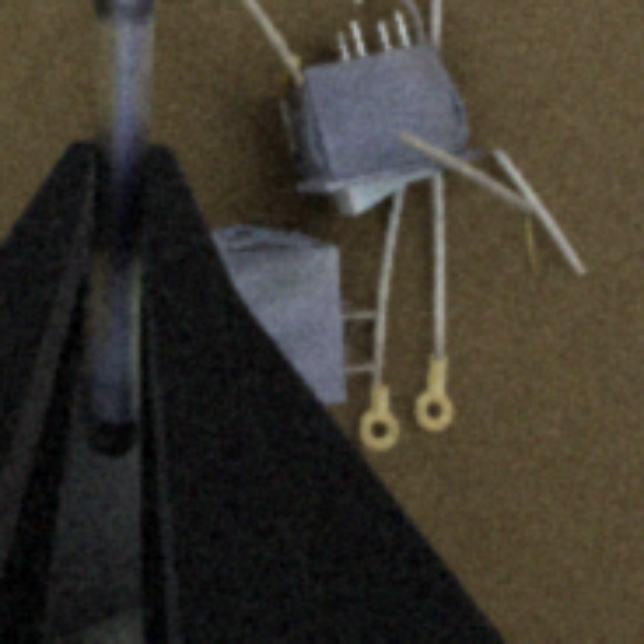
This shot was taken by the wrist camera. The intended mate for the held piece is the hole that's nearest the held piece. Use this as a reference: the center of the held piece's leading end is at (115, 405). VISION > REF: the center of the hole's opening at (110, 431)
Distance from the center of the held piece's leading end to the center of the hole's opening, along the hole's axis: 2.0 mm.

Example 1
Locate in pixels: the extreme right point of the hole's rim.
(138, 436)
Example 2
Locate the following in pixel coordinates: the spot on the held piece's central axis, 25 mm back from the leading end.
(118, 278)
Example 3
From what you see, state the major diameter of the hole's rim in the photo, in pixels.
56
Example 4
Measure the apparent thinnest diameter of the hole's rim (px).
49
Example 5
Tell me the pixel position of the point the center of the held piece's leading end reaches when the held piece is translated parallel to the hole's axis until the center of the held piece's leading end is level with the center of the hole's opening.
(113, 415)
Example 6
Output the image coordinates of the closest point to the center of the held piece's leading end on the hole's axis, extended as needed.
(112, 421)
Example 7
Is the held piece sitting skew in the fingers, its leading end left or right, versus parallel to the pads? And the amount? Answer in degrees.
0.3° right
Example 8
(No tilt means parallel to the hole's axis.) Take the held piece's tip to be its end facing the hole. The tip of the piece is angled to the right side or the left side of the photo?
It is angled to the right side.
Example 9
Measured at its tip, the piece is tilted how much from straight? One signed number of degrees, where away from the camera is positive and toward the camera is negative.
+2.0°
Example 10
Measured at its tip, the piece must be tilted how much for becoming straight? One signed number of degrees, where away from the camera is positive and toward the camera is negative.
-2.0°
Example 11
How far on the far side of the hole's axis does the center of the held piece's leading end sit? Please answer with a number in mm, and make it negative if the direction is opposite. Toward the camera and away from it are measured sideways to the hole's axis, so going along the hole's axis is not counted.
2.7
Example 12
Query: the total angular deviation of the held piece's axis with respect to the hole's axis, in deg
6.1
